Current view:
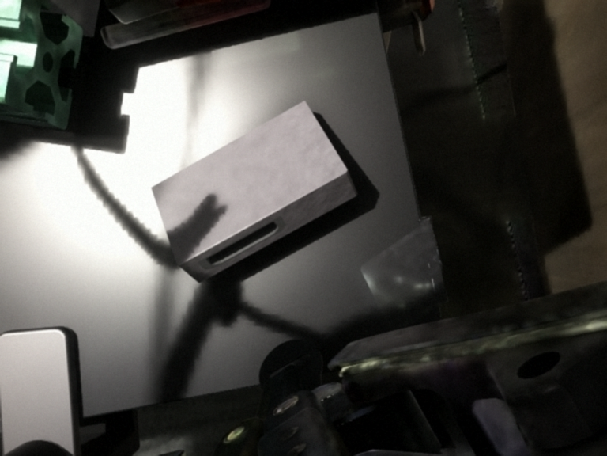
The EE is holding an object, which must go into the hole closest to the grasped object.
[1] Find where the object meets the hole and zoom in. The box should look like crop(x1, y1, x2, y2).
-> crop(120, 170, 370, 420)
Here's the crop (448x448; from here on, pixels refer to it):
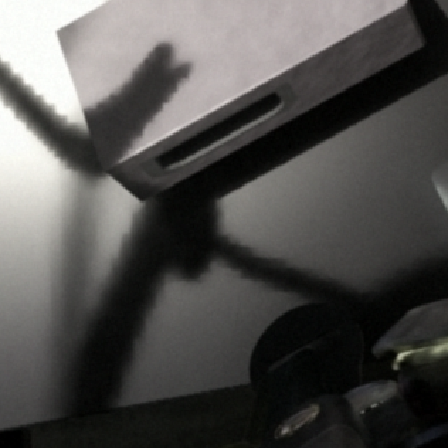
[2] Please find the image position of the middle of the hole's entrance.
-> (220, 133)
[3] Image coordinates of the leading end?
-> (288, 312)
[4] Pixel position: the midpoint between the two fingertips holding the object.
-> (312, 413)
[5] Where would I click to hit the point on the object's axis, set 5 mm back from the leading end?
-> (296, 332)
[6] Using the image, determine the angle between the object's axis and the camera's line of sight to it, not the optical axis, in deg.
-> 51.2 degrees
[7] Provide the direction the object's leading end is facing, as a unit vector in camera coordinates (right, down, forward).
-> [-0.32, -0.59, 0.74]
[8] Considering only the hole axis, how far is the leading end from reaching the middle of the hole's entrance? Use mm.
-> 33.1 mm
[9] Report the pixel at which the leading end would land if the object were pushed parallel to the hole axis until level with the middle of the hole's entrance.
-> (227, 169)
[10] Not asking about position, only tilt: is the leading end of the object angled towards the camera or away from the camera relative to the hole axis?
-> away
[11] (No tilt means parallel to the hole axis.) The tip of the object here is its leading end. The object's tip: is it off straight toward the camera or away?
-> Away, by 15.3°.
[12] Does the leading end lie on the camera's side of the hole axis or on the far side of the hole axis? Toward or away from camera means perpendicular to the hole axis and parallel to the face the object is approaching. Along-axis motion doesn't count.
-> far side
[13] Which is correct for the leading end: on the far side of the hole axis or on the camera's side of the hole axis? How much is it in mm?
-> far side, 13.0 mm
